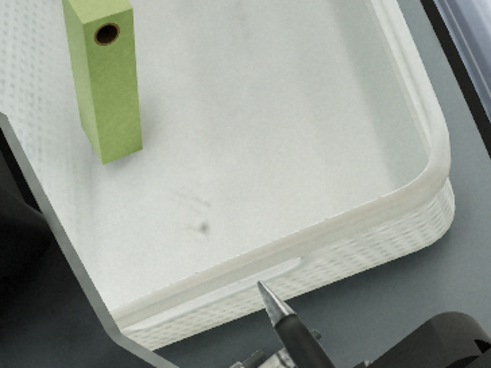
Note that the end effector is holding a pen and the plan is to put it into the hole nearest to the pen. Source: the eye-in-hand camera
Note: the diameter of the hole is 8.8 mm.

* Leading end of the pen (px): (258, 281)
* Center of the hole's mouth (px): (106, 34)
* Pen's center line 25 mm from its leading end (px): (304, 349)
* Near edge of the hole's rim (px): (102, 27)
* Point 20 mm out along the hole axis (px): (125, 63)
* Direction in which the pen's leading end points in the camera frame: [-0.55, -0.77, 0.33]
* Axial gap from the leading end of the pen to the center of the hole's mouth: 124.2 mm
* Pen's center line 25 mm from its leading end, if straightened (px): (303, 349)
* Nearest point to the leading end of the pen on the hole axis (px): (265, 274)
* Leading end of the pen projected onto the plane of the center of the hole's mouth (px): (102, 41)
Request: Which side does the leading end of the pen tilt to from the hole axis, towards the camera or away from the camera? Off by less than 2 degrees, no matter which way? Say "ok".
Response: ok
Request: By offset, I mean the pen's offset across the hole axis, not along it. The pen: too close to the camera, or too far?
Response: Too far
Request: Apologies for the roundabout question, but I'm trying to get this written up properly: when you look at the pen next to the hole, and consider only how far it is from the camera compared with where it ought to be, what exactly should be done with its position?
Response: Move it closer to the camera
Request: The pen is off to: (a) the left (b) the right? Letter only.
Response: a
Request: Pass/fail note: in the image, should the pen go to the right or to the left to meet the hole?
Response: To the right
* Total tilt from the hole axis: 1 degree
